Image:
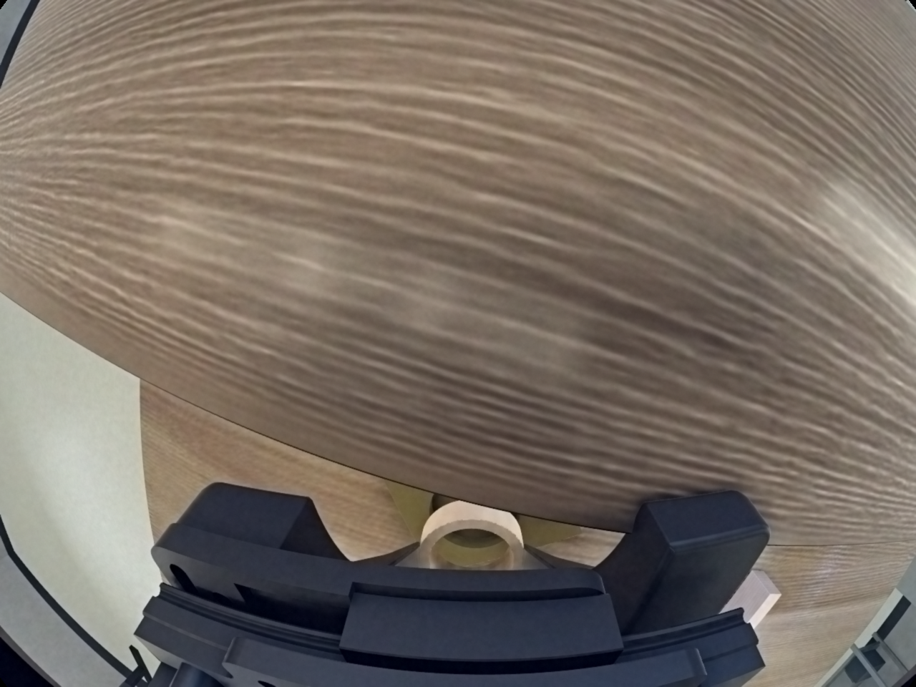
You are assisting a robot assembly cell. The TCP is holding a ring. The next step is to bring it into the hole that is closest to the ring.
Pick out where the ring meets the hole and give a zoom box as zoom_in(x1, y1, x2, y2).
zoom_in(370, 370, 580, 580)
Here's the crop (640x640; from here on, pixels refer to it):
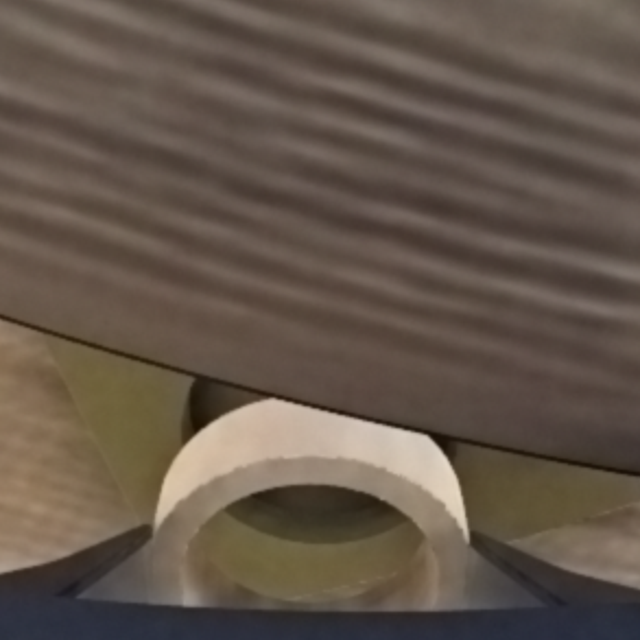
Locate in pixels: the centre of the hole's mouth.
[318, 439]
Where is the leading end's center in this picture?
[310, 516]
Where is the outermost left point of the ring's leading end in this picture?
[159, 503]
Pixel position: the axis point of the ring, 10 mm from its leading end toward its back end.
[309, 560]
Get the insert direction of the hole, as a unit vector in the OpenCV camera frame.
[0.10, -0.15, 0.98]
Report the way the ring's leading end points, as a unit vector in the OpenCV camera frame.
[0.04, -0.15, 0.99]
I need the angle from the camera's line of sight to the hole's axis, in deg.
34
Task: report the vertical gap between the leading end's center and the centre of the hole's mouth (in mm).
34.8
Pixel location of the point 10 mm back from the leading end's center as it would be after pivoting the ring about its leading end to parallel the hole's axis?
[305, 560]
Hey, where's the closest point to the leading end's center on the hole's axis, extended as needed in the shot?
[303, 568]
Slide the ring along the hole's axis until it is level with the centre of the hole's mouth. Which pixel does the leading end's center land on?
[324, 390]
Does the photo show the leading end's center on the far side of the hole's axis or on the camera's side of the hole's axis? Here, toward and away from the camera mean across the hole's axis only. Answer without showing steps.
Camera's side
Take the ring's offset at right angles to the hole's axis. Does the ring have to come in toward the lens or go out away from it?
out
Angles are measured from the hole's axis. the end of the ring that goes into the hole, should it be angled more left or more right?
right
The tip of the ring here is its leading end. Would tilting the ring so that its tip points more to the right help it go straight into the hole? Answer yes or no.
yes
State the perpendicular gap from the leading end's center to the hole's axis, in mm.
9.9
